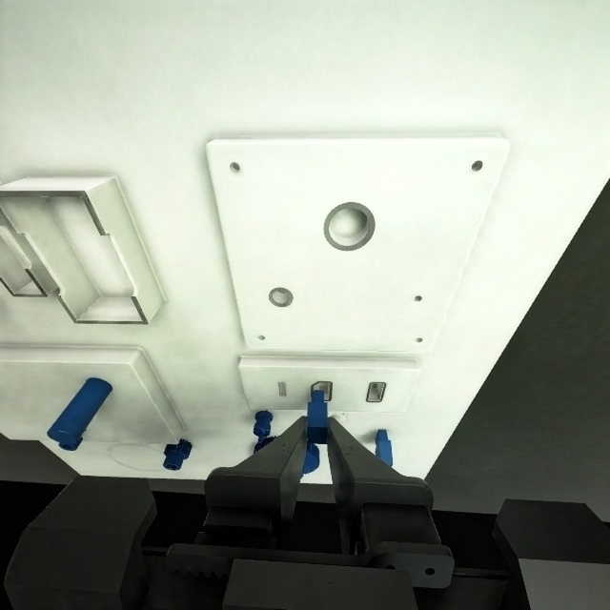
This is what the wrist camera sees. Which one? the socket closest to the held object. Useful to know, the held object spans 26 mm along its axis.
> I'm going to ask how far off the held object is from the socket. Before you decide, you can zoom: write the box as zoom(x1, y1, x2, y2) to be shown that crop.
zoom(270, 360, 370, 460)
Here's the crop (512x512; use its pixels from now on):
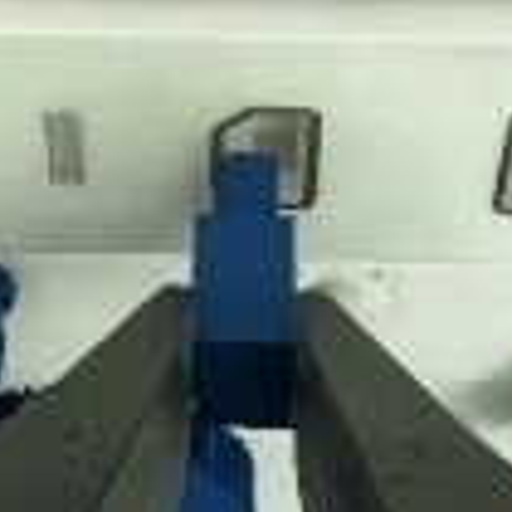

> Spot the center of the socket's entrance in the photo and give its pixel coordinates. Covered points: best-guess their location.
(264, 159)

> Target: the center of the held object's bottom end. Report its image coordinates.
(247, 188)

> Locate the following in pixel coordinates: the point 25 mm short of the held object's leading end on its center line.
(243, 377)

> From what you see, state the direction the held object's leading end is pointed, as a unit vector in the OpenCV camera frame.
[0.05, -0.63, 0.77]

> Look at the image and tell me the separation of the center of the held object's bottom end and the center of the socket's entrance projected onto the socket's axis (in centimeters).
0.55 cm

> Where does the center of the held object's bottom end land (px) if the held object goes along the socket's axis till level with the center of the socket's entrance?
(247, 152)

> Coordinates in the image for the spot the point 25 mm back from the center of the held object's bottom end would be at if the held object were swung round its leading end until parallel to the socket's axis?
(247, 375)

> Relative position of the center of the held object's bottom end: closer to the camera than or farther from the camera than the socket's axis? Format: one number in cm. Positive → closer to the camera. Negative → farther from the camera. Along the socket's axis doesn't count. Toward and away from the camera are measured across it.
0.16
